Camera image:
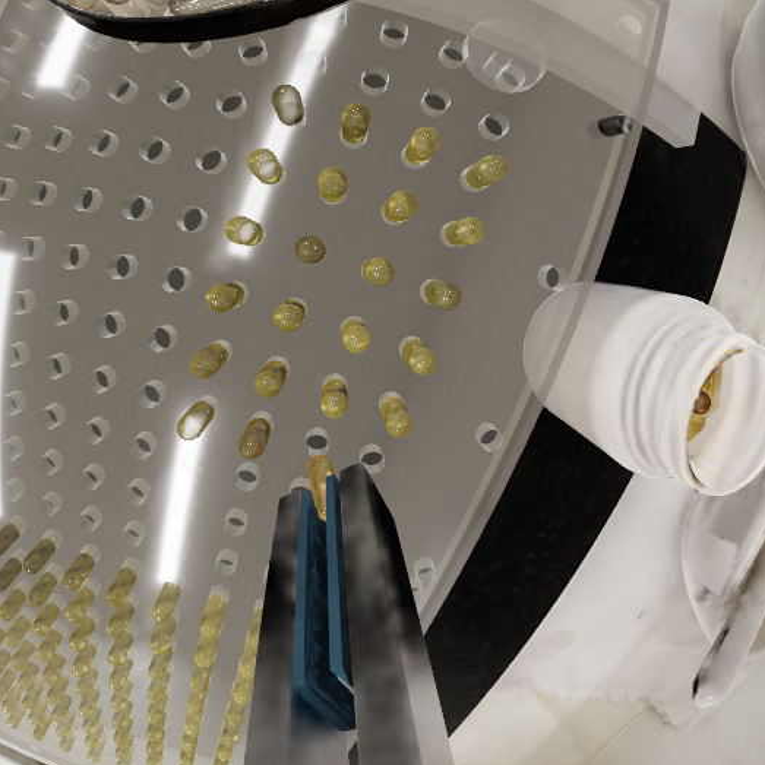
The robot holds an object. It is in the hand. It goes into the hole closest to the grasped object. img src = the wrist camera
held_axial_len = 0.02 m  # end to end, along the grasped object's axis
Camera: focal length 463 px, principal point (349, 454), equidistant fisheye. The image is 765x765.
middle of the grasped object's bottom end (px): (317, 458)
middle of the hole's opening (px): (316, 446)
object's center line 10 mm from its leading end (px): (324, 488)
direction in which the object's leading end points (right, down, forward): [-0.21, -0.69, 0.69]
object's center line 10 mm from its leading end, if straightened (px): (315, 476)
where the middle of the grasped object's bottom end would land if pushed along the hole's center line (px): (317, 452)

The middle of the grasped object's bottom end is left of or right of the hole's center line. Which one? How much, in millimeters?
right, 0.5 mm

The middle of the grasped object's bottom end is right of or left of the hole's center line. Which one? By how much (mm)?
right, 0.5 mm

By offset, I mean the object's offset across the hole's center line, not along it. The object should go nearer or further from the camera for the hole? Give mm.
Nearer, 1.6 mm.

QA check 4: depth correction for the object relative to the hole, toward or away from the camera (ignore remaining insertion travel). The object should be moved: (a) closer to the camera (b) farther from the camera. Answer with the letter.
a

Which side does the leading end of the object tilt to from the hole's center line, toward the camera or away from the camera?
toward

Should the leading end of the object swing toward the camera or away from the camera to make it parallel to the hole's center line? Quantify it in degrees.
away, 20°
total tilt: 24°
